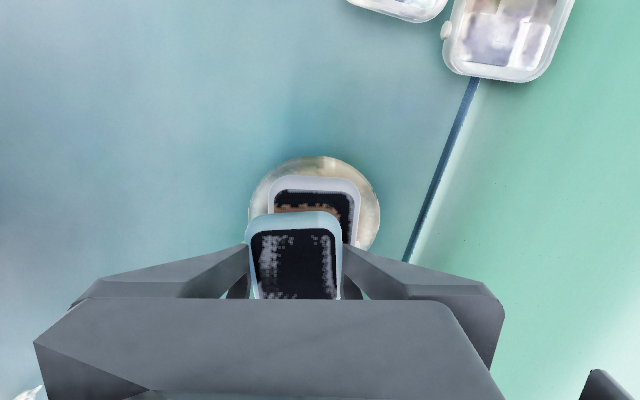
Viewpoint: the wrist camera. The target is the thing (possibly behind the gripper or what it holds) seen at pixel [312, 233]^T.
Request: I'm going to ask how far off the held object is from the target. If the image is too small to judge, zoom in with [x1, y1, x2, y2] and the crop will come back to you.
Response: [220, 150, 410, 340]
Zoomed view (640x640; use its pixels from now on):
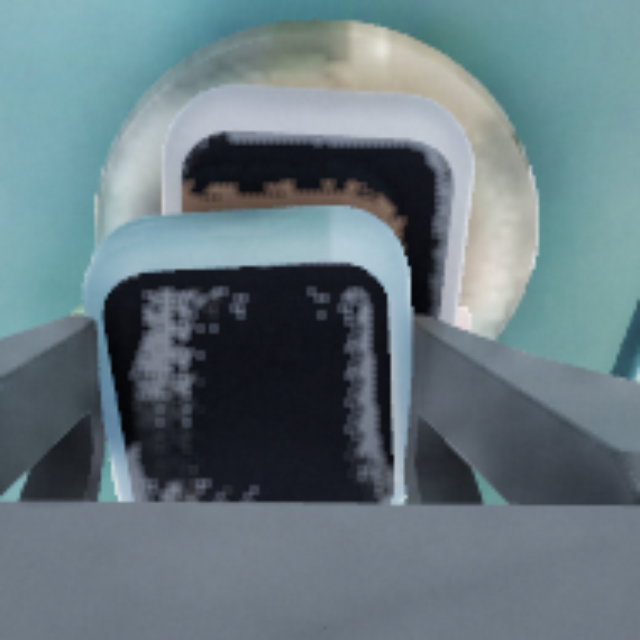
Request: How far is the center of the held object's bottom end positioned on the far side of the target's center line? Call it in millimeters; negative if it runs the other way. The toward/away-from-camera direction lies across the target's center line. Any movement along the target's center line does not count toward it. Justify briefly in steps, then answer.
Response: Leading end at x=257, y=359, target at x=312, y=282
Gap along the axis ≈ 1.7 mm
Pushed straight on, it lands at x=258, y=352
Its miss has a component of 71.3 px farther from the camera
Scale that way ≈ 6.96 px/mm
Offset = 71.3 / 6.96 = 10.2 mm
Final answer: 10.2
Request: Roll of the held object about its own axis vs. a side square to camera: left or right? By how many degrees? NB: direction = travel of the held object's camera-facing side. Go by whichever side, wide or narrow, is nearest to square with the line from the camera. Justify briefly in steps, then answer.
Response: Across its leading end, its midline runs from x=108, y=367 to x=407, y=351
Square to the camera, that would run from x=107, y=352 to x=406, y=366
So it's rolled about 7° left
Final answer: Left, 7 degrees
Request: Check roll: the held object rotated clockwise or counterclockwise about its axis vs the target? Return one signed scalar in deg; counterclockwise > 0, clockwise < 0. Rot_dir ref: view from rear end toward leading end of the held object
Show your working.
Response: Across its leading end, its midline runs from x=108, y=367 to x=407, y=351
Matched to the target, that would run from x=107, y=354 to x=406, y=364
So it's rolled about 6° counterclockwise
Final answer: 6
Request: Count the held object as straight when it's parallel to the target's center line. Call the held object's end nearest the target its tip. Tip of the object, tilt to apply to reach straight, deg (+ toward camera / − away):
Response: -2°
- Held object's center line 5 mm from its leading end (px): x=256, y=385
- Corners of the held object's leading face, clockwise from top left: x=82, y=214, x=403, y=196, x=410, y=486, x=131, y=501
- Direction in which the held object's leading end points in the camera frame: [-0.02, -0.46, 0.89]
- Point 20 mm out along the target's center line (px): x=312, y=382
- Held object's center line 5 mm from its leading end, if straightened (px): x=256, y=384
